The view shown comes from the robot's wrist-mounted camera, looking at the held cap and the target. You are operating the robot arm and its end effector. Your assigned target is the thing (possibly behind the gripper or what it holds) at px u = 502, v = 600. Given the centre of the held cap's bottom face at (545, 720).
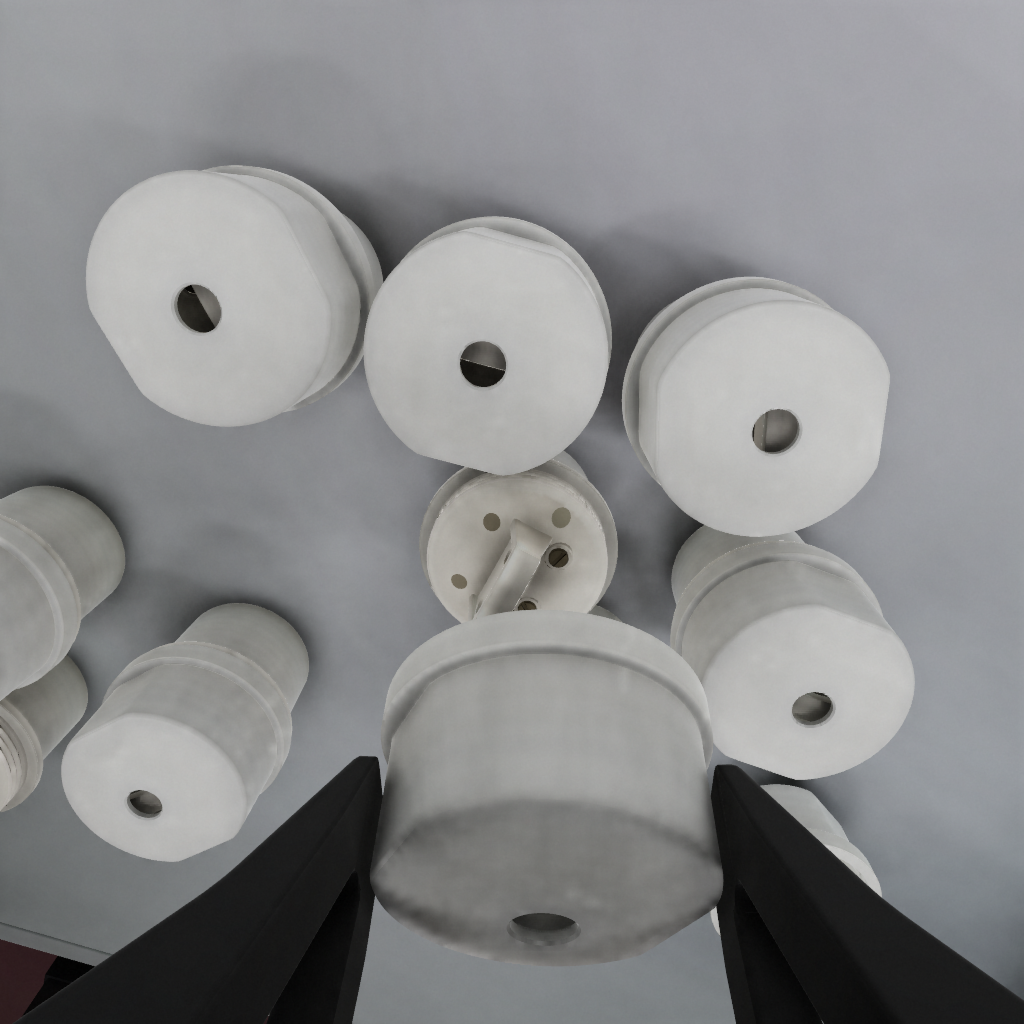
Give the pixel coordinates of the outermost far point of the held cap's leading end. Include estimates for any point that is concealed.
(534, 806)

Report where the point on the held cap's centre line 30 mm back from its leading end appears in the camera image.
(543, 919)

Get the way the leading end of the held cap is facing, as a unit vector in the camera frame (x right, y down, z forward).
[0.04, -0.61, 0.79]

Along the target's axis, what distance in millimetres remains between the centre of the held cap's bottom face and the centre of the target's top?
39.5 mm

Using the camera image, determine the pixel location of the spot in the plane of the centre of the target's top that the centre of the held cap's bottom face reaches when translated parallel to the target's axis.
(546, 601)

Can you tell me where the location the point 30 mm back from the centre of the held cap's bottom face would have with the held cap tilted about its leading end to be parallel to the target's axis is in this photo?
(543, 877)

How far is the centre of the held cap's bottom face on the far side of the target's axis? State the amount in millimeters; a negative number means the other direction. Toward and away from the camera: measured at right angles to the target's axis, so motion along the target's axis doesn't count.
-0.6

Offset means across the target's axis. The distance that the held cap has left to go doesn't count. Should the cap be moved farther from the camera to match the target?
Yes

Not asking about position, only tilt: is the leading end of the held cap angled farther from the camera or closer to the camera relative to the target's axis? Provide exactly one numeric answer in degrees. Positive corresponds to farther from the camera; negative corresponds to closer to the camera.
-16

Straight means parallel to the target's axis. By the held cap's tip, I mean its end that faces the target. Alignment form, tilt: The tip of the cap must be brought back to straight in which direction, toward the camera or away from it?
The tip must be brought back 16° away from the camera.

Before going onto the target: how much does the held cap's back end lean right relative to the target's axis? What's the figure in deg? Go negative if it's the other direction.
1

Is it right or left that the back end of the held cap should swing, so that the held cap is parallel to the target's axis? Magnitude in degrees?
Left, 1°
